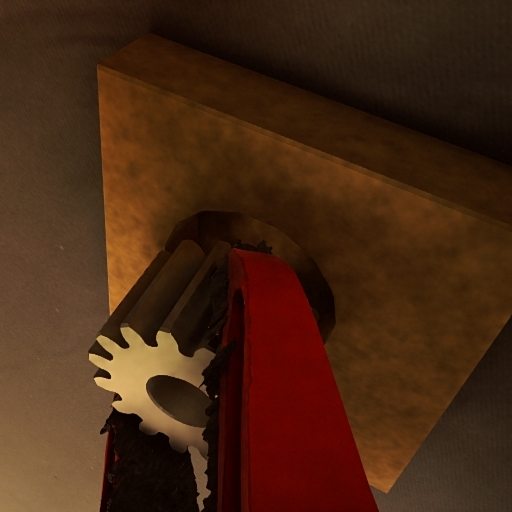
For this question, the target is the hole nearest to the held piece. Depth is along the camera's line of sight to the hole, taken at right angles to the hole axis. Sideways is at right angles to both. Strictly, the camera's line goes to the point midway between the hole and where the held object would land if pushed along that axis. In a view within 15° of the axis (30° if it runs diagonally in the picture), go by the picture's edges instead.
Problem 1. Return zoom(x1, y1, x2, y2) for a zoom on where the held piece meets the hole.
zoom(110, 150, 390, 430)
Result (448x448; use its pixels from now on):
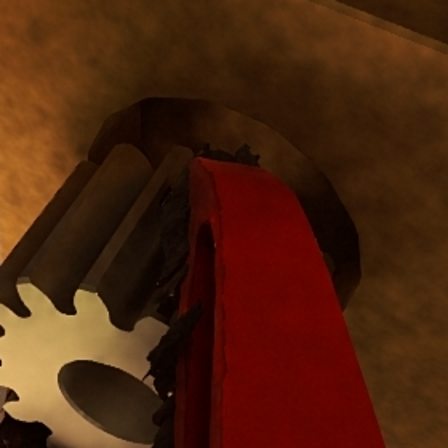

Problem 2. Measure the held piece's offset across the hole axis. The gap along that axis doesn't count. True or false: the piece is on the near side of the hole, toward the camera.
False

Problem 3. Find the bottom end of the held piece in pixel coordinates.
(196, 259)

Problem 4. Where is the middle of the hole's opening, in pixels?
(217, 225)

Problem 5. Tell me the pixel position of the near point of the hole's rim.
(280, 134)

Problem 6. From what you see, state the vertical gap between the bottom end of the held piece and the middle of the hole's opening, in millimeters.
4 mm

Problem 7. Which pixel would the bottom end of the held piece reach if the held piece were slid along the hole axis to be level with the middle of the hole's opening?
(210, 239)
